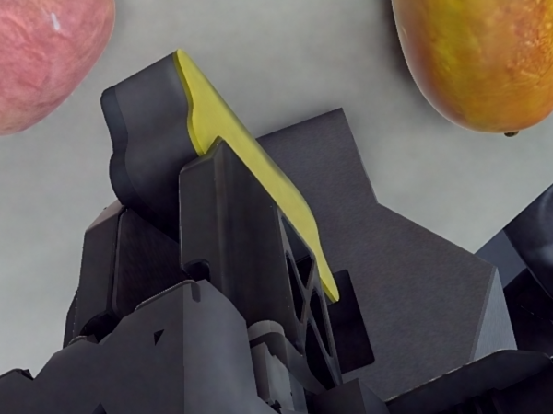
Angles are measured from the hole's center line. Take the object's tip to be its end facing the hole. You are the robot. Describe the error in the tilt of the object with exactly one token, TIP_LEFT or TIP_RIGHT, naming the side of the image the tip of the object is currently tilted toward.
TIP_RIGHT

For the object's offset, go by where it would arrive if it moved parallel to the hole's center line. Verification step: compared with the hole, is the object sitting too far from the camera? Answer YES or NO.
YES

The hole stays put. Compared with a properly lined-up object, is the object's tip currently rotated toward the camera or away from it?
The tip is rotated 10.7° away from the camera.

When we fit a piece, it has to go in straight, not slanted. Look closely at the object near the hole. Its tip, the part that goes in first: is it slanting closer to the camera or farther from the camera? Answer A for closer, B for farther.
B

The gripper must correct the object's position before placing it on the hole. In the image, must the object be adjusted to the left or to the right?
To the right
